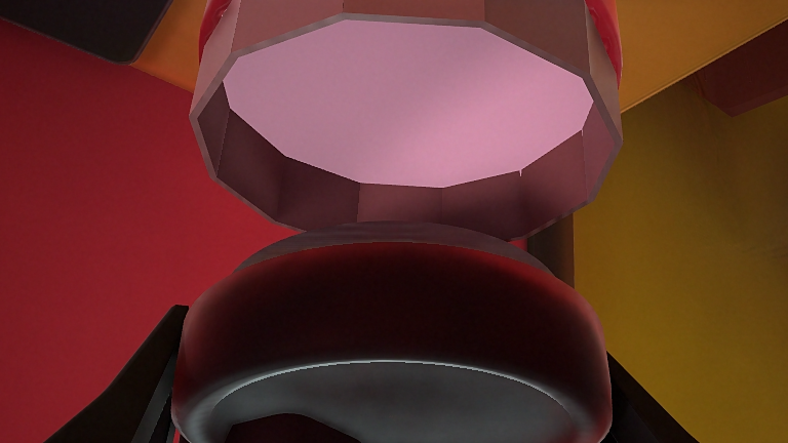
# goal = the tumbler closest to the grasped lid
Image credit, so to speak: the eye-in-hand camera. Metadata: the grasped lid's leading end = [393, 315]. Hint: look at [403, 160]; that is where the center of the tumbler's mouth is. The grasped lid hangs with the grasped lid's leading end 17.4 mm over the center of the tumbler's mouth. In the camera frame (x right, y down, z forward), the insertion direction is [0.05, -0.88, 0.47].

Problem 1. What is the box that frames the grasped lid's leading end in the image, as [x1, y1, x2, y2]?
[222, 220, 565, 379]

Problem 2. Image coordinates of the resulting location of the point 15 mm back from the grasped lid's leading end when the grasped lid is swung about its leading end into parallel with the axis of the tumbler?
[389, 384]

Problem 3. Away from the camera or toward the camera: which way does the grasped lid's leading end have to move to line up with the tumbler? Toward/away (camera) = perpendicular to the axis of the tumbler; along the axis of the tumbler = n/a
toward

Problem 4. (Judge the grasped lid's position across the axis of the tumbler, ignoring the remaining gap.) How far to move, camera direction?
33.3 mm toward the camera.

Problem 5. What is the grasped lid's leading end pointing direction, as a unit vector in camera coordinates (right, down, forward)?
[0.02, -0.83, 0.56]

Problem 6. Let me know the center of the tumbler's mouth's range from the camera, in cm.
14.3 cm

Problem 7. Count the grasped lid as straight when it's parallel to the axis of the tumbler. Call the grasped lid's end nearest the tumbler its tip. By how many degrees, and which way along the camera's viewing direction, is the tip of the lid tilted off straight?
5° away from the camera

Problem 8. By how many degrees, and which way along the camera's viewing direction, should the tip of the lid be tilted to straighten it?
5° toward the camera

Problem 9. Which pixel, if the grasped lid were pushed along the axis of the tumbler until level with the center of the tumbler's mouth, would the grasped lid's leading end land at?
[396, 241]

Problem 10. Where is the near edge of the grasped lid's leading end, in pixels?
[397, 219]

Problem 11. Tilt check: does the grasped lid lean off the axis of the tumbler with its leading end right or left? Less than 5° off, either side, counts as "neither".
neither
